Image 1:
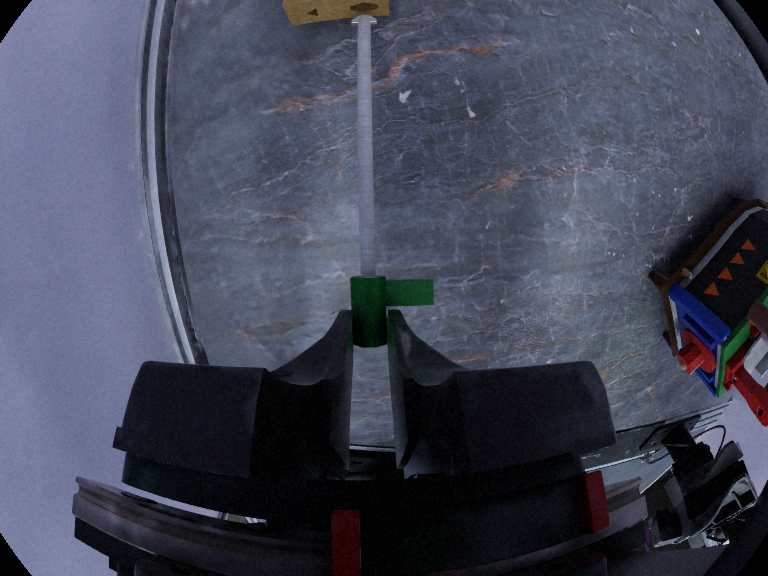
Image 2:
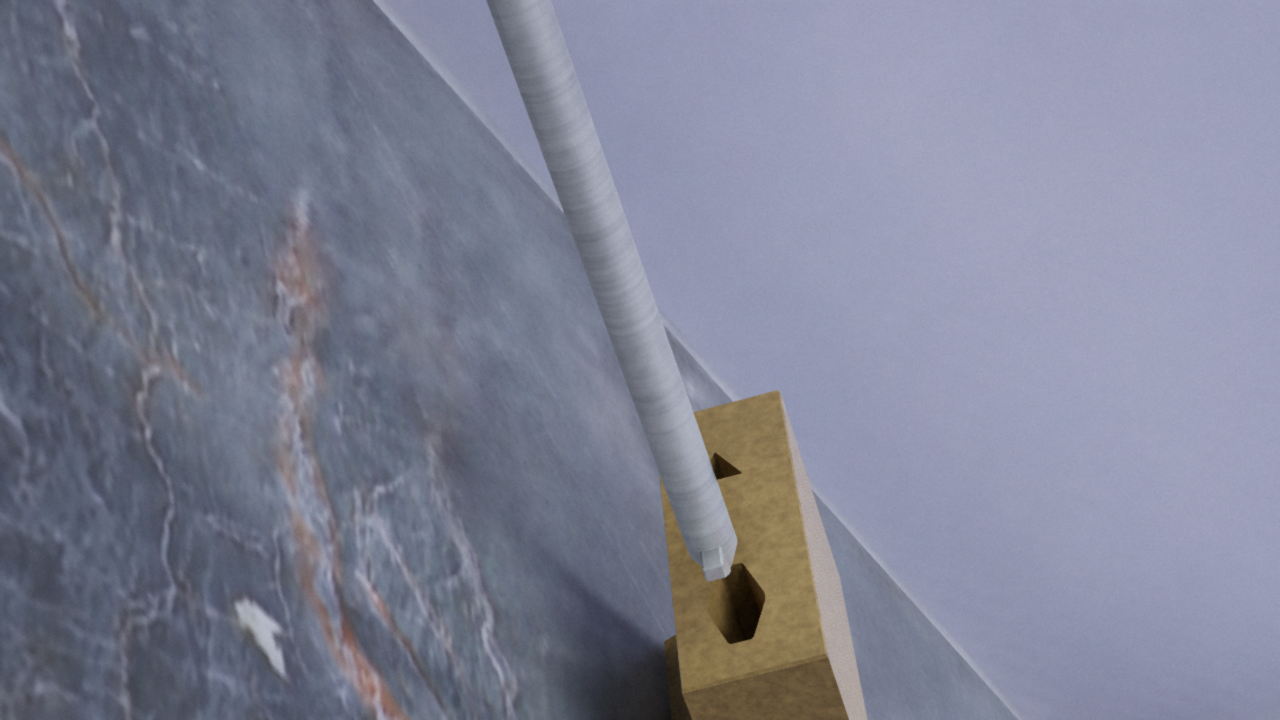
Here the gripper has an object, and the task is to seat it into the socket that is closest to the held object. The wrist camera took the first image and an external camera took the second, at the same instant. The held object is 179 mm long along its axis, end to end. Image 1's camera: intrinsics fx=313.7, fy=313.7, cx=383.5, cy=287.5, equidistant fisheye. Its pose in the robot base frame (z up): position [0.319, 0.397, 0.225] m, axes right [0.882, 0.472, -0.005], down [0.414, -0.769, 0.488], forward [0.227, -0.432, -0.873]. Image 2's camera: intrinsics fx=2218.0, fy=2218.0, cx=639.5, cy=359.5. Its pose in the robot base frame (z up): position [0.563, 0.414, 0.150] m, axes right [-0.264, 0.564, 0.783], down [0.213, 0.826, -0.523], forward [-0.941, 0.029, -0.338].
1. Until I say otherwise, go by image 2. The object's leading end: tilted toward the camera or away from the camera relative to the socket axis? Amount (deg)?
toward, 1 degree
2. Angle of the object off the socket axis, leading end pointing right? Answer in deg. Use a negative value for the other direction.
0
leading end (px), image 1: [364, 15]
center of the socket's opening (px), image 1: [364, 7]
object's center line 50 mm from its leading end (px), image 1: [364, 84]
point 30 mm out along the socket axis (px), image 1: [364, 43]
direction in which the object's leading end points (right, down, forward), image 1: [-0.03, -0.99, -0.12]
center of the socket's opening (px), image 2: [735, 602]
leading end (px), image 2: [720, 566]
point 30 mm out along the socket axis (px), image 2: [679, 447]
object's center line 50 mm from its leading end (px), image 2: [620, 285]
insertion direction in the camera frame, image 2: [0.28, 0.76, 0.59]
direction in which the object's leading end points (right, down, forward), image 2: [0.27, 0.76, 0.58]
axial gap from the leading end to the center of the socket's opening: 7 mm
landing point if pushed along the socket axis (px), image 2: [733, 602]
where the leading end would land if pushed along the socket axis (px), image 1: [364, 7]
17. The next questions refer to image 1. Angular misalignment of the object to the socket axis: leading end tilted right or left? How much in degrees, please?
right, 1 degree
